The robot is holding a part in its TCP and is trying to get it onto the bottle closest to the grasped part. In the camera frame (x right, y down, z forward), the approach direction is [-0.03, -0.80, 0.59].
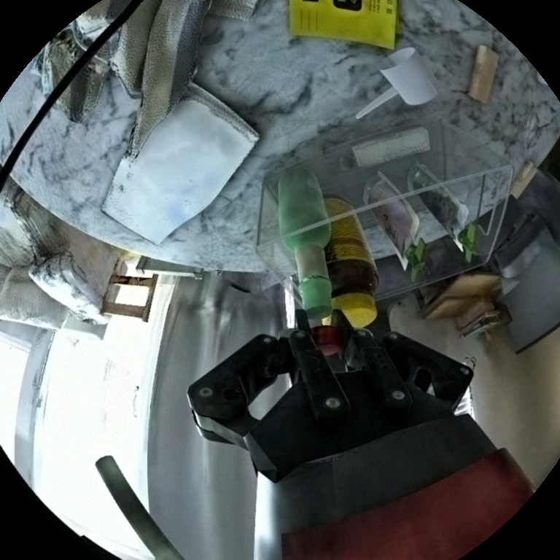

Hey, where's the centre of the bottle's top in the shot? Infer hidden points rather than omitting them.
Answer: x=318, y=313

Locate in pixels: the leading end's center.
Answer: x=321, y=333

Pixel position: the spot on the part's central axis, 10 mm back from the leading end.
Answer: x=322, y=346

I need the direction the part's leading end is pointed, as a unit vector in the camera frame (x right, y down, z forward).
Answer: [-0.02, -0.78, 0.63]

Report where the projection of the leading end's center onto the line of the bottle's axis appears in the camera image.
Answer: x=321, y=334

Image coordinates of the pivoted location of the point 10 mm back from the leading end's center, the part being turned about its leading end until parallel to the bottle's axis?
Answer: x=322, y=346

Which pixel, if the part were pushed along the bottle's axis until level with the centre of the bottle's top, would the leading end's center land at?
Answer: x=318, y=311

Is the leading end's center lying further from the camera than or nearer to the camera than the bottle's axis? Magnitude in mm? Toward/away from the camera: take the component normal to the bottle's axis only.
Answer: nearer, 2 mm

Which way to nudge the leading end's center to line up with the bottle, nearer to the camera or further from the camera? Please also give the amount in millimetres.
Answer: further, 2 mm

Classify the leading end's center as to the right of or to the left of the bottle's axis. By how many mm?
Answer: 0 mm
